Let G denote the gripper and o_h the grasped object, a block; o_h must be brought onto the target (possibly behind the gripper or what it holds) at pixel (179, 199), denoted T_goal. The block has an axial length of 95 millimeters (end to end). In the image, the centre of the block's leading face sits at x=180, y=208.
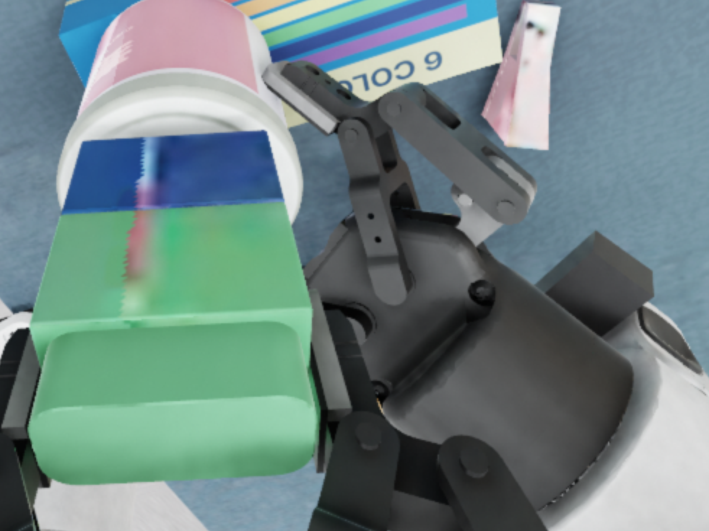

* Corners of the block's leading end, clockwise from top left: x=80, y=139, x=267, y=128, x=266, y=267, x=105, y=276
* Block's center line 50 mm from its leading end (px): x=180, y=320
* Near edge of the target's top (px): x=183, y=92
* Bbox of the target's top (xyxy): [58, 93, 301, 282]
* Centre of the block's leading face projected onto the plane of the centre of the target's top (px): x=181, y=180
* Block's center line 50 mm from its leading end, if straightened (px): x=176, y=327
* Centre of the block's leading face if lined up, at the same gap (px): x=178, y=227
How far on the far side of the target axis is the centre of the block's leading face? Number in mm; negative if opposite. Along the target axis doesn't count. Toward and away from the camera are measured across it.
-9.1
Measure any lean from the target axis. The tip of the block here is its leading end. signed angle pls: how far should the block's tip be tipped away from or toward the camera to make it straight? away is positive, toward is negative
-3°
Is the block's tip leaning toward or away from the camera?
It's leaning away from the camera.
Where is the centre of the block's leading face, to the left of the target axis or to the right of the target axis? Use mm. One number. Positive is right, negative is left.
0.3
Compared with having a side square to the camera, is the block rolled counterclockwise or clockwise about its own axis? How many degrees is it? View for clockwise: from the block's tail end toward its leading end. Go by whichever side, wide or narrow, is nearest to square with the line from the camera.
Counterclockwise, 4°
